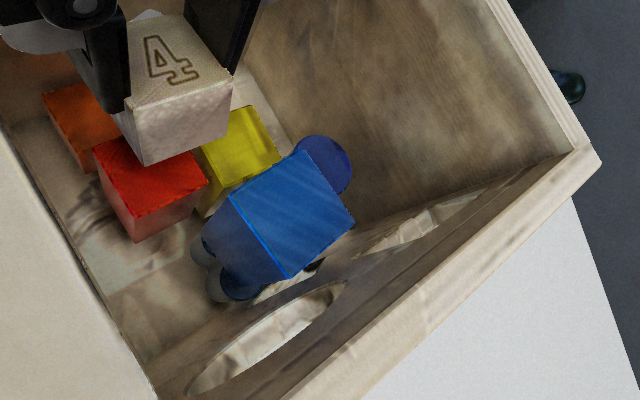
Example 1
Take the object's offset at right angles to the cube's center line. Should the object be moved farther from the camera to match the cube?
No
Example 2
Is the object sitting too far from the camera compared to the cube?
Yes
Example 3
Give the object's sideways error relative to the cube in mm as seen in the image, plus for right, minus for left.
+2.1 mm
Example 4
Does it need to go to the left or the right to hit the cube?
left
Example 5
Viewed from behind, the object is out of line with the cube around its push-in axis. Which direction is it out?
Clockwise
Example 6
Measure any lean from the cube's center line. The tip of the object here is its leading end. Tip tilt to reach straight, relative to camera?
11° away from the camera.
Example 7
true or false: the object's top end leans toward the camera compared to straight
false
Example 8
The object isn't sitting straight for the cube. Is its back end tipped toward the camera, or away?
Away
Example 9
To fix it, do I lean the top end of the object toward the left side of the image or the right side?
Right side
